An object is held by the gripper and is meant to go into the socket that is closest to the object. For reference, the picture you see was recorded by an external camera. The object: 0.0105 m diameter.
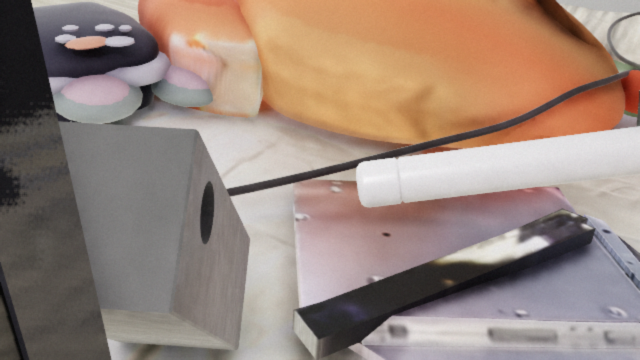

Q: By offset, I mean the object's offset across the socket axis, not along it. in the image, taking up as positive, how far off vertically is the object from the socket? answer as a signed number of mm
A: +8 mm
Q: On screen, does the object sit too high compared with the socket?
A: Yes
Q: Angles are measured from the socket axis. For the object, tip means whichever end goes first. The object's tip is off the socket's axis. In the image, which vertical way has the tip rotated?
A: Down
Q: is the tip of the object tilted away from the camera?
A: yes
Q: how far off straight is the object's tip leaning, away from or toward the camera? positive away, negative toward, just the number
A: +6°
